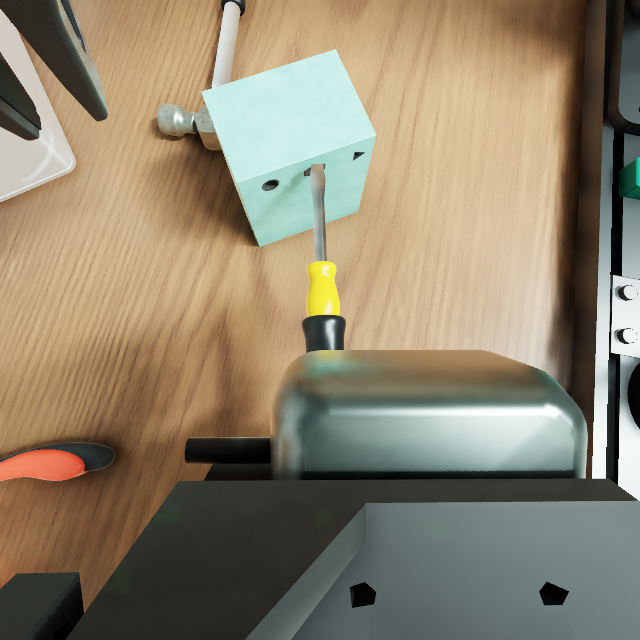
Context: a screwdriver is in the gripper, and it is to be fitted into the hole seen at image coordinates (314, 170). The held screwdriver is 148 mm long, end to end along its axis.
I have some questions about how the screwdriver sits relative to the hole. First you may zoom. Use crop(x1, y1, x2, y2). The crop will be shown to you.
crop(260, 90, 380, 210)
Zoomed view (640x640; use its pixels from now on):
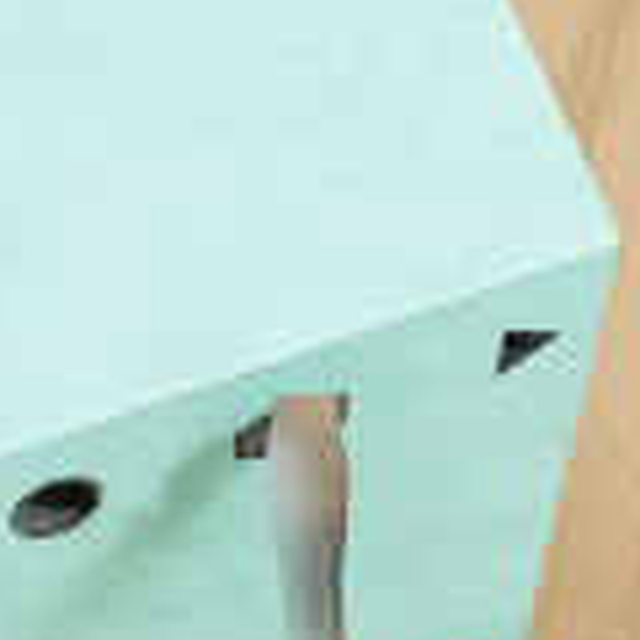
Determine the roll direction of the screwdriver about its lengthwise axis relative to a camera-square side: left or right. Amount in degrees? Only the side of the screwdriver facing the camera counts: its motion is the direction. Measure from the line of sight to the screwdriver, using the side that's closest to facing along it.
Hard to tell from this view: probably between 12 degrees left and 18 degrees right. A closer look or another angle would help.
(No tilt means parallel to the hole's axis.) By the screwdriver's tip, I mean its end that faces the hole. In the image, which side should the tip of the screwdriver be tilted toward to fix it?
Left
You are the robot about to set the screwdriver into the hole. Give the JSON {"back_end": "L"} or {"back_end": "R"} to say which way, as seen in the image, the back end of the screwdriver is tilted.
{"back_end": "L"}
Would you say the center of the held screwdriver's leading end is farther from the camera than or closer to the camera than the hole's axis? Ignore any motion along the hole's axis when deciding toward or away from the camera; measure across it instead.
Closer
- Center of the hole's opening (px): (291, 426)
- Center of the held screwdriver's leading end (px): (304, 397)
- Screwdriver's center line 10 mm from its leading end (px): (308, 510)
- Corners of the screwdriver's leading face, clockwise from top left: (270, 394), (337, 392), (337, 401), (270, 402)
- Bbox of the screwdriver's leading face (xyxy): [270, 392, 337, 402]
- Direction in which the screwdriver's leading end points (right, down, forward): [-0.04, -0.98, 0.18]
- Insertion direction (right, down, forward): [-0.37, -0.91, 0.18]
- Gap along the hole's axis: 3.8 mm
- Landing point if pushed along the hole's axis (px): (287, 358)
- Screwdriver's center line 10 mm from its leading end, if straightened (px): (349, 501)
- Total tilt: 19 degrees
